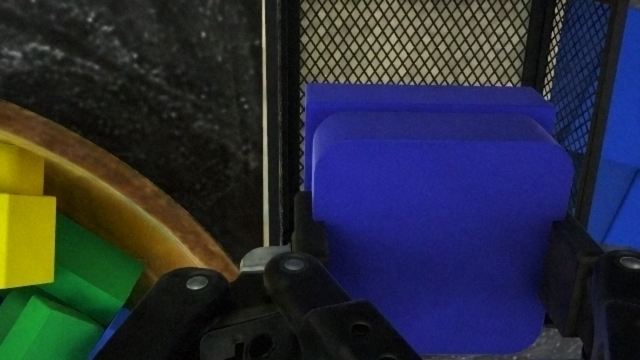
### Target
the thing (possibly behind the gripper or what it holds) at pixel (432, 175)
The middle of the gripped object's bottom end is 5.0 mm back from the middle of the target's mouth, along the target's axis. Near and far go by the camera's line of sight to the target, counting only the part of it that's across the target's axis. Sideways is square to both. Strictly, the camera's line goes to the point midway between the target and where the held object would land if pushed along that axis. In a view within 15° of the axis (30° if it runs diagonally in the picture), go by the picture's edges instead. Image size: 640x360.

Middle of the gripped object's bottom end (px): (410, 188)
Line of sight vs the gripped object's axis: 27°
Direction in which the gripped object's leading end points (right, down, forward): [-0.03, -0.41, 0.91]
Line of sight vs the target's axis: 23°
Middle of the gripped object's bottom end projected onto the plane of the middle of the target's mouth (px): (408, 182)
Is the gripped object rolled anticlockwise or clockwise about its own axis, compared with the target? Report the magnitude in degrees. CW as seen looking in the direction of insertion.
1° clockwise
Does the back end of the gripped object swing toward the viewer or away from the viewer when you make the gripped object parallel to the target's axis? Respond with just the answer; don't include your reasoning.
Toward
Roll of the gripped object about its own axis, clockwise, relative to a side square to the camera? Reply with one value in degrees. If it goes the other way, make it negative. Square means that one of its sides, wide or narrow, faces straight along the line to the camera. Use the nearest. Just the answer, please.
+23
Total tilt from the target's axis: 3°
